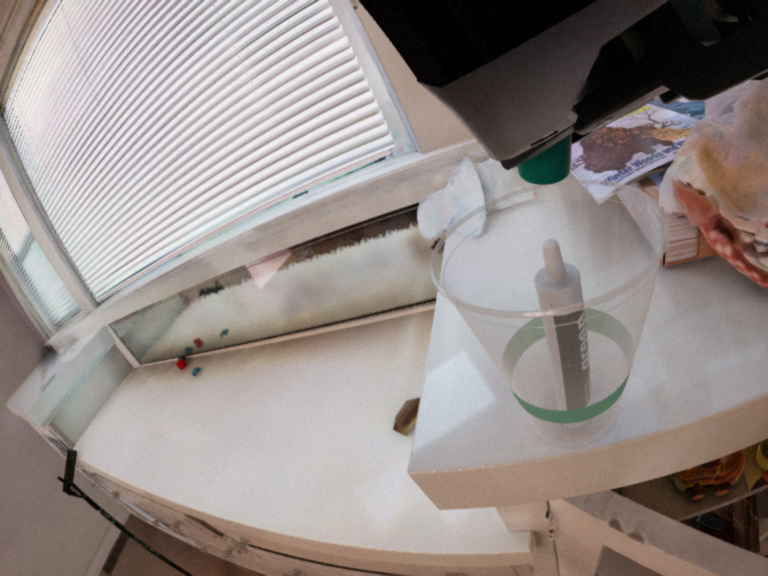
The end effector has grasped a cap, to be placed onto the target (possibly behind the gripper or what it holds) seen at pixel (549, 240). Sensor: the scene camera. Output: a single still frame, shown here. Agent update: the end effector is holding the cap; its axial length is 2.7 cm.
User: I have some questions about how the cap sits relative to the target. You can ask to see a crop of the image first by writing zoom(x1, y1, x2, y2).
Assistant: zoom(480, 120, 620, 260)
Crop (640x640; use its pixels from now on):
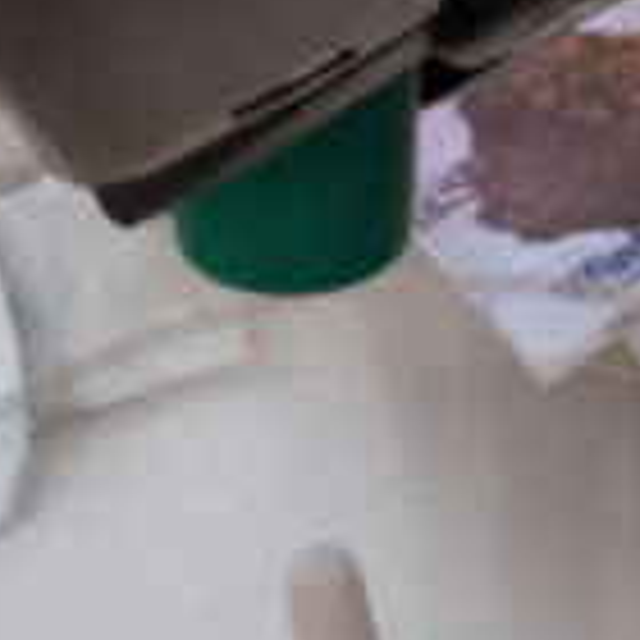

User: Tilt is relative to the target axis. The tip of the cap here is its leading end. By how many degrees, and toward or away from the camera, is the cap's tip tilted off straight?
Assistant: 11 degrees, away from the camera.

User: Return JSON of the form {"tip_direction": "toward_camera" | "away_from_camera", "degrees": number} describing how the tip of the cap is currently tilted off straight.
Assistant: {"tip_direction": "away_from_camera", "degrees": 11}

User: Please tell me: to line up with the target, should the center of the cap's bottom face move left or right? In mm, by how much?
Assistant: 4 mm left

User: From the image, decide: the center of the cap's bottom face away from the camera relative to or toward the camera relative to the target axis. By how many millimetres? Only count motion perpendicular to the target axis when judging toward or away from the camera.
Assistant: 3 mm toward

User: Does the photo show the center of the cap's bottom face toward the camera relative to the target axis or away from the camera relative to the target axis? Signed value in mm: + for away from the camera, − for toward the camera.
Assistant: -3

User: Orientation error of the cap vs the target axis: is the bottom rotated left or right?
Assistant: Left

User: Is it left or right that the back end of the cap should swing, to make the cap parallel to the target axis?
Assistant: Left
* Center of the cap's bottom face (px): [295, 230]
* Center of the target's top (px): [316, 549]
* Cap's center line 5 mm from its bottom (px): [292, 165]
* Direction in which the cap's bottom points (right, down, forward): [0.28, 0.67, 0.68]
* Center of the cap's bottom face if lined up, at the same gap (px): [234, 228]
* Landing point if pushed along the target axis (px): [373, 561]
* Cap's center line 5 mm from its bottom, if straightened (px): [276, 162]
